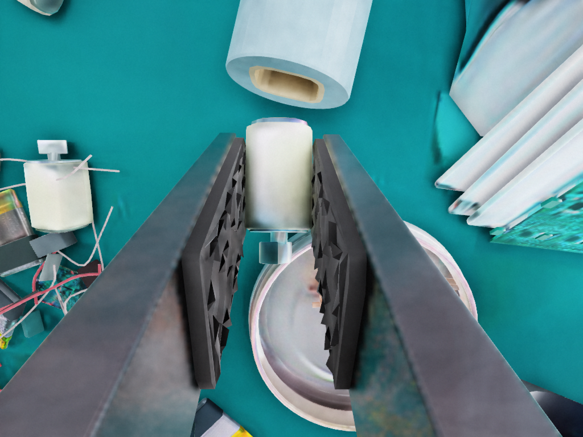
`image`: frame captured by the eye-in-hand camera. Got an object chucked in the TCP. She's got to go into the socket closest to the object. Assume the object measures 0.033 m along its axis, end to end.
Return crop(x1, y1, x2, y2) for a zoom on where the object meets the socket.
crop(150, 0, 490, 340)
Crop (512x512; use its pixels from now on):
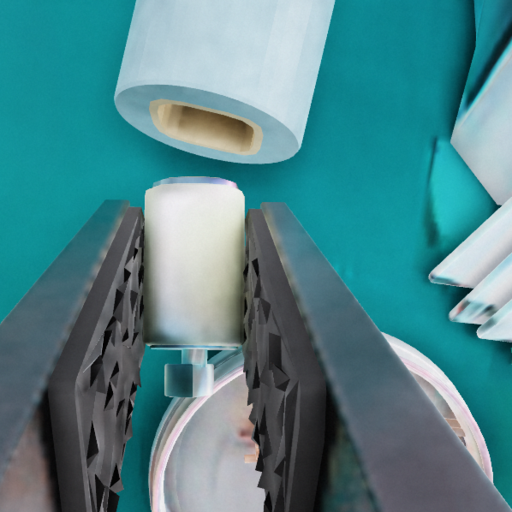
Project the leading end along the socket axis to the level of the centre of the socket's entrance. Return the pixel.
[212, 114]
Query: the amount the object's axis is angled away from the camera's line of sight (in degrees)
72.2°
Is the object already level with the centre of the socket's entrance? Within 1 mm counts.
no
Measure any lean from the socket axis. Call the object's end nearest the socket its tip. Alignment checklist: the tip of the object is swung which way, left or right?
left
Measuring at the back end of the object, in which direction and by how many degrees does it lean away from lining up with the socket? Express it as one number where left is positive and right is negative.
-12.4°
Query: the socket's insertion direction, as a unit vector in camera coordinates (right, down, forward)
[0.23, -0.97, -0.01]
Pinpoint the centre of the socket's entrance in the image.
[207, 129]
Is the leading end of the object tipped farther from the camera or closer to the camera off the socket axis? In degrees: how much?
farther, 5.5°
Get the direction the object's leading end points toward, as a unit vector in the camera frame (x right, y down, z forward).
[0.01, -1.00, 0.06]
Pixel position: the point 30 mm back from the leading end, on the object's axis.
[194, 378]
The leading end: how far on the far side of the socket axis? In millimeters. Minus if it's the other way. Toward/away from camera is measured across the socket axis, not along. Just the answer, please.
-8
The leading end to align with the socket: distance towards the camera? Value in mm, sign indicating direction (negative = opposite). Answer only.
-8
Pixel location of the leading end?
[195, 189]
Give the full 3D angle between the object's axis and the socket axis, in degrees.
13.5°
